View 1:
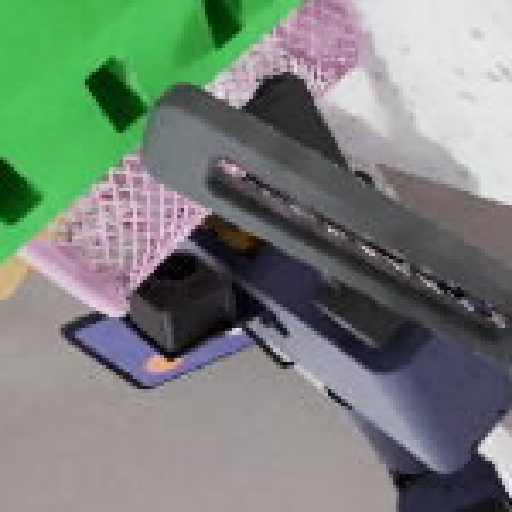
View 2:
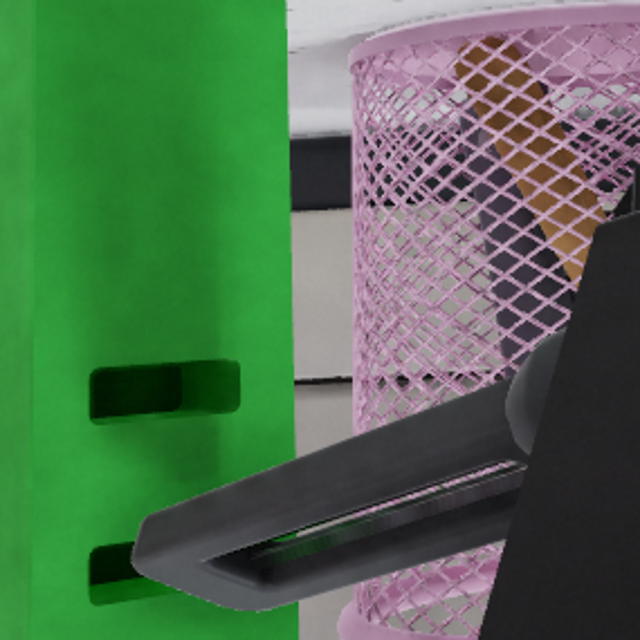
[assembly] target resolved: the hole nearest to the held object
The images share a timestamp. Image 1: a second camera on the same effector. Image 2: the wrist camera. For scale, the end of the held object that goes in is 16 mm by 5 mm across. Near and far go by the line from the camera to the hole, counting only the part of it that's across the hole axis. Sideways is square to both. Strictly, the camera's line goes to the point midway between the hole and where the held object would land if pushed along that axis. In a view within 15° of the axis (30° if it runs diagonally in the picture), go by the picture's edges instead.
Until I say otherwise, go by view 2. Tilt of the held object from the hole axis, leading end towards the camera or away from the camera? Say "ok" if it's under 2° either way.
Towards
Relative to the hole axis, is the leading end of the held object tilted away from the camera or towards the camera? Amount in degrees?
3.3° towards
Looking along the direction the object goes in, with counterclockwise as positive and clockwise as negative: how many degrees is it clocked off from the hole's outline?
-26.5°
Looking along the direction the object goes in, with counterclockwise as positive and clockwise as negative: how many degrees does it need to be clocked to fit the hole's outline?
26.5°
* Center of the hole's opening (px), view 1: (120, 95)
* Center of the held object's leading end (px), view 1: (151, 121)
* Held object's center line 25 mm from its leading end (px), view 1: (333, 222)
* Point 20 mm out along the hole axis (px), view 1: (246, 202)
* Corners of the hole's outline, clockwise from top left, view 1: (82, 80), (121, 48), (152, 107), (119, 135)
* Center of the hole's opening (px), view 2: (168, 565)
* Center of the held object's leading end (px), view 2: (188, 569)
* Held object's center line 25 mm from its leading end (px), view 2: (339, 519)
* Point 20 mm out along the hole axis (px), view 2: (262, 582)
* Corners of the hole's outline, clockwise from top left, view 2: (88, 547), (242, 525), (243, 581), (88, 607)
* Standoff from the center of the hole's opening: 5 mm
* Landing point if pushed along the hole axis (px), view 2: (167, 565)
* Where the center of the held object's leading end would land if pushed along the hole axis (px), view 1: (120, 94)
